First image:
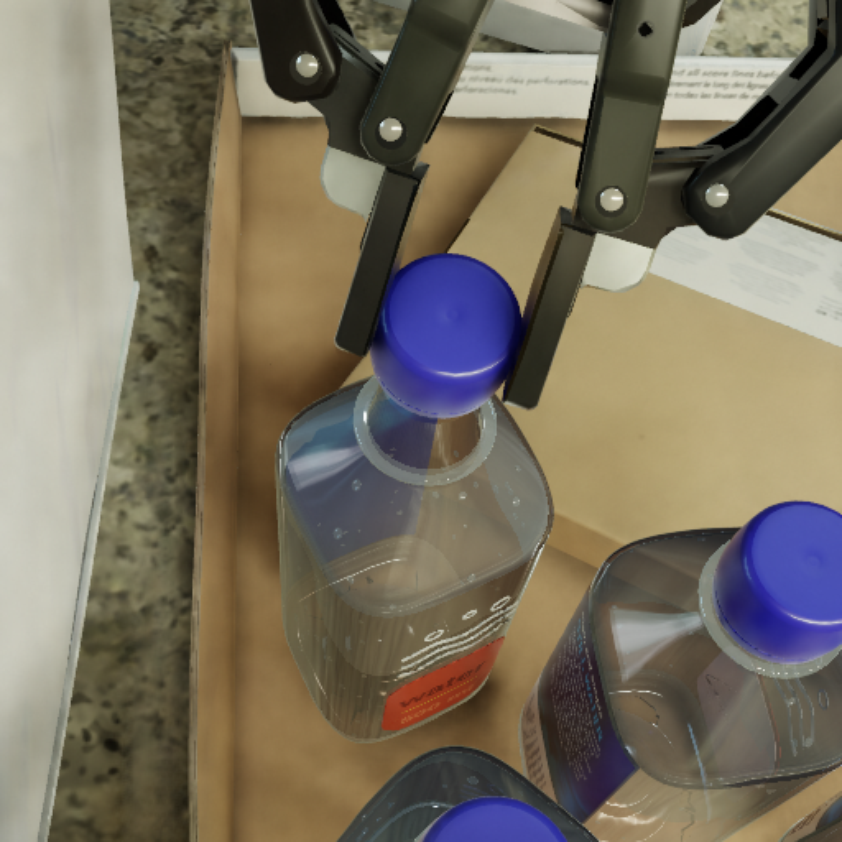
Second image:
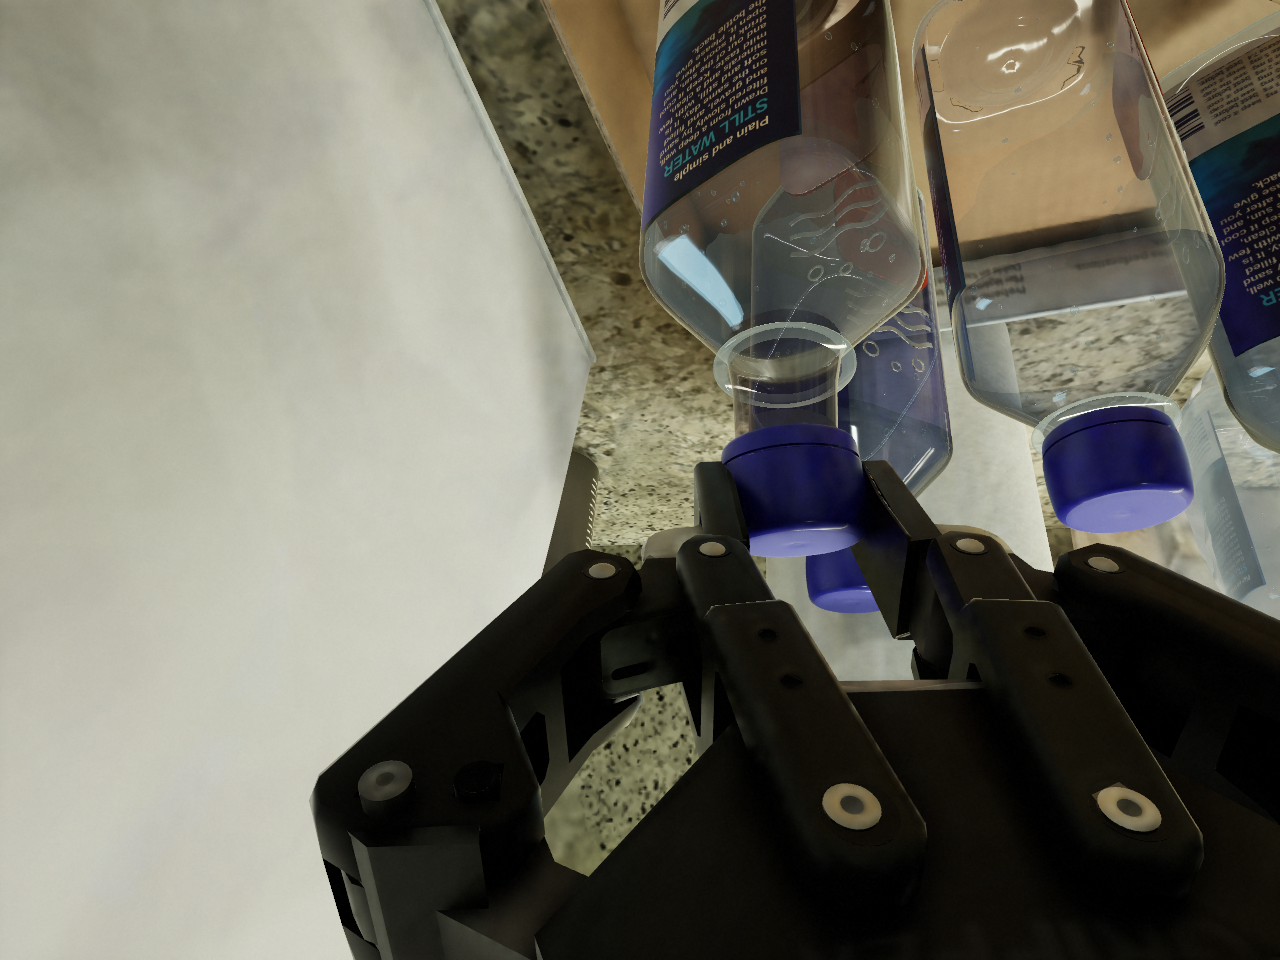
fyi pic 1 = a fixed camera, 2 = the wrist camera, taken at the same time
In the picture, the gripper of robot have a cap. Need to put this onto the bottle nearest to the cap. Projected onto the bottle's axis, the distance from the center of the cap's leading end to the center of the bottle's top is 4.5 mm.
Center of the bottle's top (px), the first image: [433, 377]
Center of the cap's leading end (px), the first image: [437, 356]
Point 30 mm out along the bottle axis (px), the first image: [447, 297]
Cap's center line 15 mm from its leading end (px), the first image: [447, 328]
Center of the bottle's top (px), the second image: [785, 436]
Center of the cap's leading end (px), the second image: [787, 447]
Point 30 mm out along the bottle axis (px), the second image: [789, 560]
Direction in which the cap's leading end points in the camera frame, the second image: [-0.02, -0.95, 0.31]
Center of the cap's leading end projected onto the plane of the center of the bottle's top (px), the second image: [786, 429]
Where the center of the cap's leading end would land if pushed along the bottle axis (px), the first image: [435, 367]

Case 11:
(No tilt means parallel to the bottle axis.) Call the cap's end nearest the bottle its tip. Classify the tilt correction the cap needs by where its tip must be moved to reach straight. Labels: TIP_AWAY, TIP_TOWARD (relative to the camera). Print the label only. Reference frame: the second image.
TIP_AWAY

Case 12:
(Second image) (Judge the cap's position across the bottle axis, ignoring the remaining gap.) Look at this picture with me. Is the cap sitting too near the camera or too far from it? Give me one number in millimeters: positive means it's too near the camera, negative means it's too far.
+2.7 mm

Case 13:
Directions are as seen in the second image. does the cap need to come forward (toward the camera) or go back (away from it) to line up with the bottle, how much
back, 2.7 mm

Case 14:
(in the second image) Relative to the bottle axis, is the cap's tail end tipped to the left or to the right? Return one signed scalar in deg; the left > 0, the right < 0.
-3

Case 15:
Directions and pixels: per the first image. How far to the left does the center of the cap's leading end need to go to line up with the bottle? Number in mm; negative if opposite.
0.1

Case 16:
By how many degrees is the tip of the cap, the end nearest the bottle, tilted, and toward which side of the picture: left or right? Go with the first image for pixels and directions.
4° to the left

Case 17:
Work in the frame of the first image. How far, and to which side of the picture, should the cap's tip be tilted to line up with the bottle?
4° to the right
